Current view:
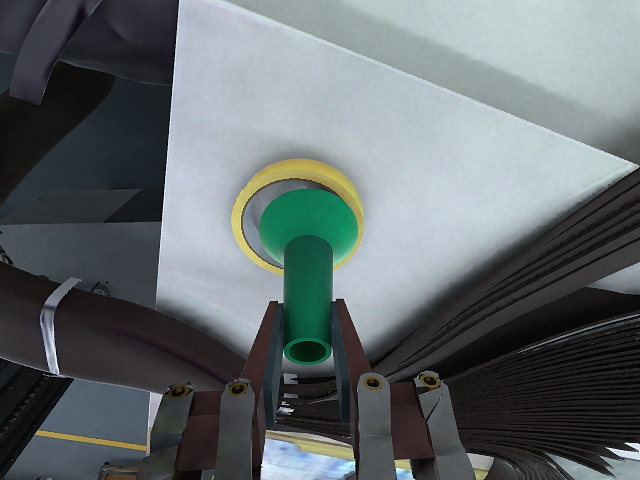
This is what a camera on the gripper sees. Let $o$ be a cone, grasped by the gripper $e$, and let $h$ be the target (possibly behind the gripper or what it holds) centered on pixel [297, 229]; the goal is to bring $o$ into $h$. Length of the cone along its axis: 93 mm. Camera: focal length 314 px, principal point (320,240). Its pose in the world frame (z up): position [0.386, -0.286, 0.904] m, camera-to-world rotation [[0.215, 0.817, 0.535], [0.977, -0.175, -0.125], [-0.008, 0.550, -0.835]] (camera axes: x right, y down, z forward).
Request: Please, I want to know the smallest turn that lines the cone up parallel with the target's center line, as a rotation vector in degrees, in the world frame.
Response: [0, -5, 0]

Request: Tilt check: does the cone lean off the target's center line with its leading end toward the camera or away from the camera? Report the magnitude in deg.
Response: Toward, 4 degrees
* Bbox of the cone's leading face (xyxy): [259, 188, 357, 268]
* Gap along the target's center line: 7.7 mm
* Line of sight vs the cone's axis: 37 degrees

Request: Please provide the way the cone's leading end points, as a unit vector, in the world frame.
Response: [-0.08, -0.01, -1.00]

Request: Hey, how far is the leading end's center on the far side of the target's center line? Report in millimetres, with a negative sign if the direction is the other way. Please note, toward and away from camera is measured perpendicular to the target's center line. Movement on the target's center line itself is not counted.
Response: -3.9

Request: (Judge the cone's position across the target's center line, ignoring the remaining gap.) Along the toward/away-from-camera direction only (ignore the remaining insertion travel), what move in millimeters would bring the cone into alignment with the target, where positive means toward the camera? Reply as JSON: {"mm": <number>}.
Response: {"mm": -3.9}
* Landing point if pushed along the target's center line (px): (309,226)

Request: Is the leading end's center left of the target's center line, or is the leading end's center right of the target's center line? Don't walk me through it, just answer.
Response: Right

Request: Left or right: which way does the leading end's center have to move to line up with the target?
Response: Left
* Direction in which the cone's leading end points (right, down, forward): [-0.02, -0.62, 0.79]
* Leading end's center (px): (308,232)

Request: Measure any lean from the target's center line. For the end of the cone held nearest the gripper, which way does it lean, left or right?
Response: right
